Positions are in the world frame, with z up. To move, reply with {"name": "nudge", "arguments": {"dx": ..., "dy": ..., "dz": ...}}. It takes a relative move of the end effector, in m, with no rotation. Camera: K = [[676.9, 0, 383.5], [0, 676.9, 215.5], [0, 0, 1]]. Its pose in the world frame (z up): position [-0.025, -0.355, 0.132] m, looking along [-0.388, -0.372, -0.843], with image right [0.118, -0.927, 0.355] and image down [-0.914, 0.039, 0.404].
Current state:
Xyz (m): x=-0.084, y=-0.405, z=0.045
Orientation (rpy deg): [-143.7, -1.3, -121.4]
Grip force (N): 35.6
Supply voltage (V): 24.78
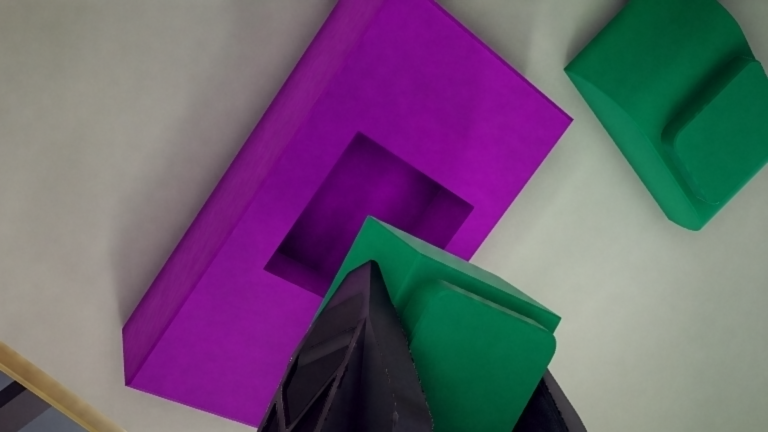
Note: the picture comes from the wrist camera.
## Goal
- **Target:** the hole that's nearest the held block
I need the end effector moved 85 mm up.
{"name": "nudge", "arguments": {"dx": 0.000, "dy": 0.000, "dz": 0.085}}

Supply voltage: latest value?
24.78 V
